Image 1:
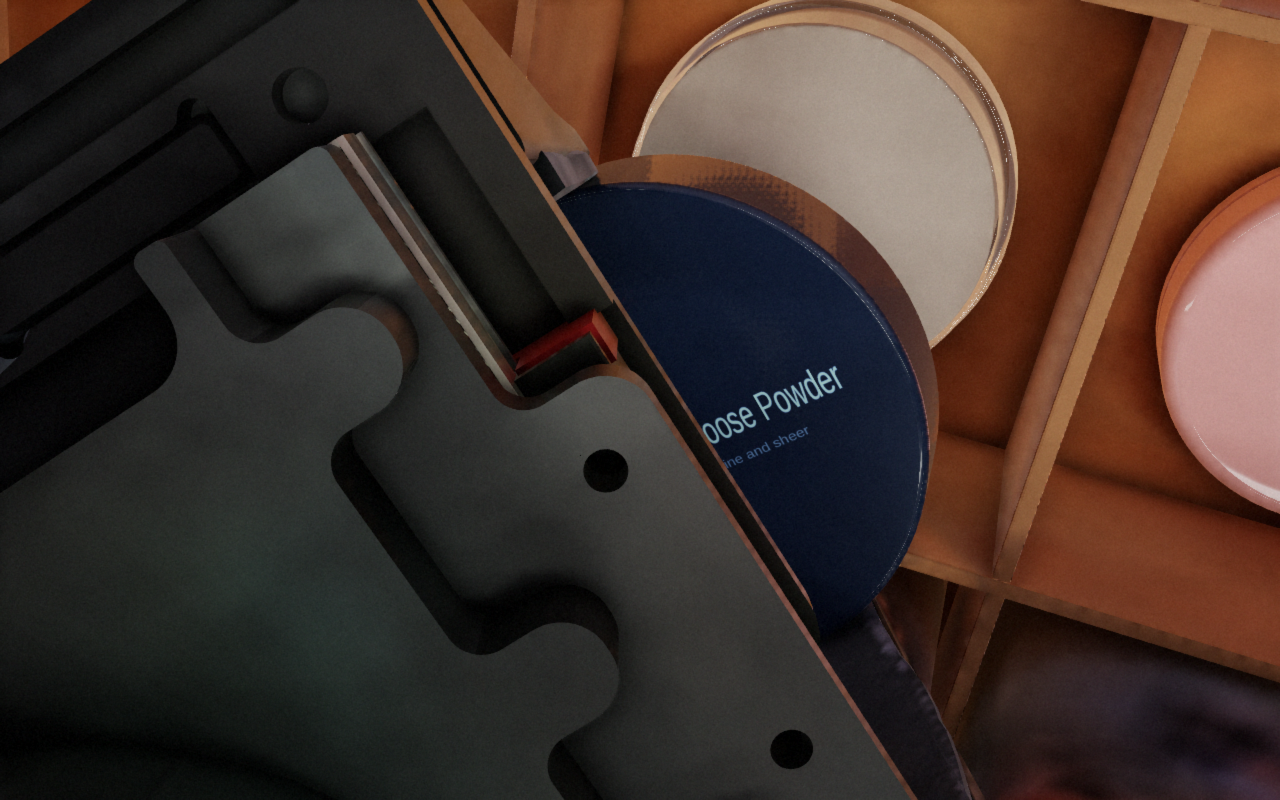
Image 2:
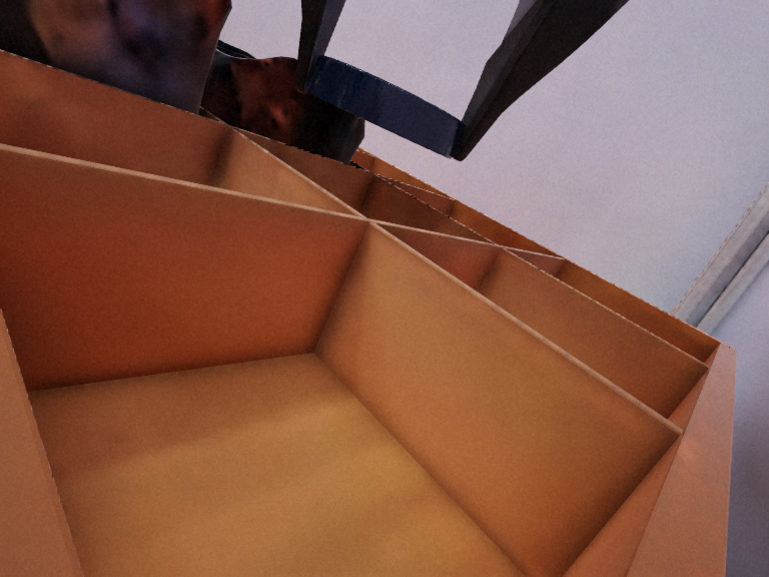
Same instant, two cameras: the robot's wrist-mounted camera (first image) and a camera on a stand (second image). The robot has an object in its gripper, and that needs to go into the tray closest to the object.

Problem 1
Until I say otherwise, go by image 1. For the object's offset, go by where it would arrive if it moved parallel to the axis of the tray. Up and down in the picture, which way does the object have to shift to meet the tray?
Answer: Up
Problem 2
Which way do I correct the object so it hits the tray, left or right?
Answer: right
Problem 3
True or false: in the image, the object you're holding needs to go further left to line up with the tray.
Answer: False
